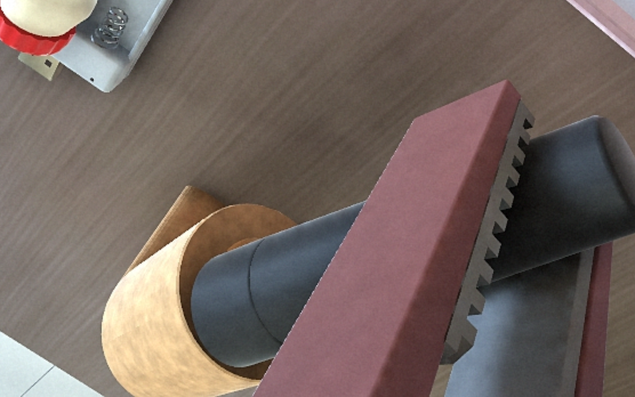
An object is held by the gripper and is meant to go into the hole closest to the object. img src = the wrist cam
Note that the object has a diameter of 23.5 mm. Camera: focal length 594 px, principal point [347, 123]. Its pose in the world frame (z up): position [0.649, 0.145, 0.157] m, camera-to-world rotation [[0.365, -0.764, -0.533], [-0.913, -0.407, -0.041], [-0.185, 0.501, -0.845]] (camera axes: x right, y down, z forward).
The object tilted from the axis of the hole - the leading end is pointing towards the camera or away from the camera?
towards
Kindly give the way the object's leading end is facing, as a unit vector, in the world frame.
[-0.86, 0.50, -0.11]
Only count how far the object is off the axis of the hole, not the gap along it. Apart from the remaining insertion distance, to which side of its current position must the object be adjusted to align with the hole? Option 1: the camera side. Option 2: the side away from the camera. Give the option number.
2
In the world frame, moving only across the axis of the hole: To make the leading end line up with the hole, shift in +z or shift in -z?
-z
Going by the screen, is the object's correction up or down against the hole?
The correction is up on the screen.
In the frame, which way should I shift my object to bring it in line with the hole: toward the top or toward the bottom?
top
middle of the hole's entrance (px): [261, 286]
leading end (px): [234, 309]
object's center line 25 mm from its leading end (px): [319, 278]
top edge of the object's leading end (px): [215, 256]
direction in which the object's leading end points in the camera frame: [-0.75, 0.40, 0.53]
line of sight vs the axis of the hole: 34°
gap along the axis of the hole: 9.1 mm
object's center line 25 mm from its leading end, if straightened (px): [300, 279]
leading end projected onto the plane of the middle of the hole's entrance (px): [214, 318]
